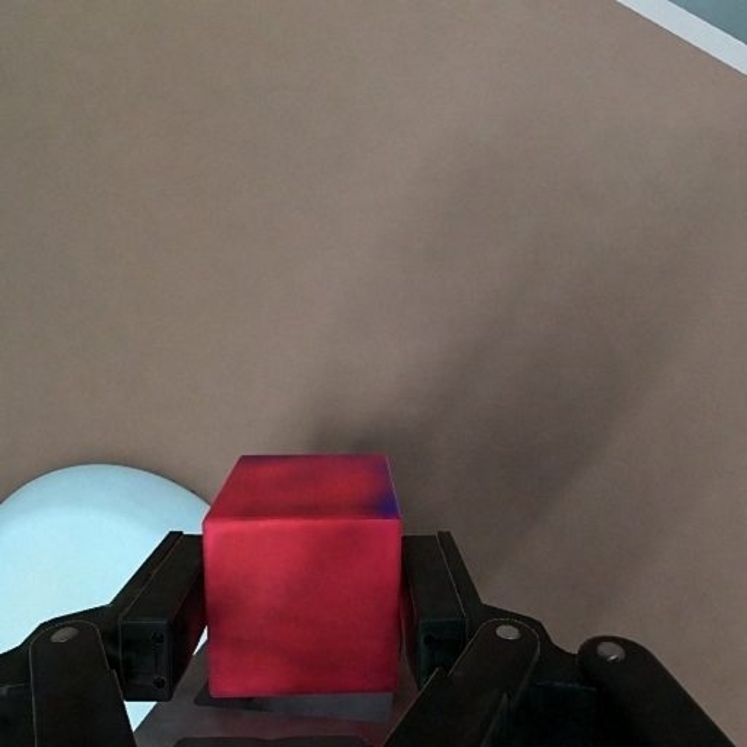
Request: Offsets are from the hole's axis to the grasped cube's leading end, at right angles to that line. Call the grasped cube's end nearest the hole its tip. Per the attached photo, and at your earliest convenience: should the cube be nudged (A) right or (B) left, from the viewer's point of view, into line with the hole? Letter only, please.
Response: A
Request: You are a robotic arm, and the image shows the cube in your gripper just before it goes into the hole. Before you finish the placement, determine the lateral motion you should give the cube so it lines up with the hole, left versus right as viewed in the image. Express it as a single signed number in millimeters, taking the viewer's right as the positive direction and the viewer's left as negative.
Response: +1.0 mm
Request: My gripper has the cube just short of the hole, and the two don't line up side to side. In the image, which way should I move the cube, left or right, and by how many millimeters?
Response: Right, 1.0 mm
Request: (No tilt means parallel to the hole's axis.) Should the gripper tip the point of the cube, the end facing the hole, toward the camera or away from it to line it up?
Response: Toward the camera
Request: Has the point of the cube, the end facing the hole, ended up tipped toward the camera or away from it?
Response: Away from it
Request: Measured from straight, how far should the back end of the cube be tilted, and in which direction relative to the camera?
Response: 4°, away from the camera
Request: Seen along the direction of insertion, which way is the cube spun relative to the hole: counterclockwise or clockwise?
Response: It's spun counterclockwise.
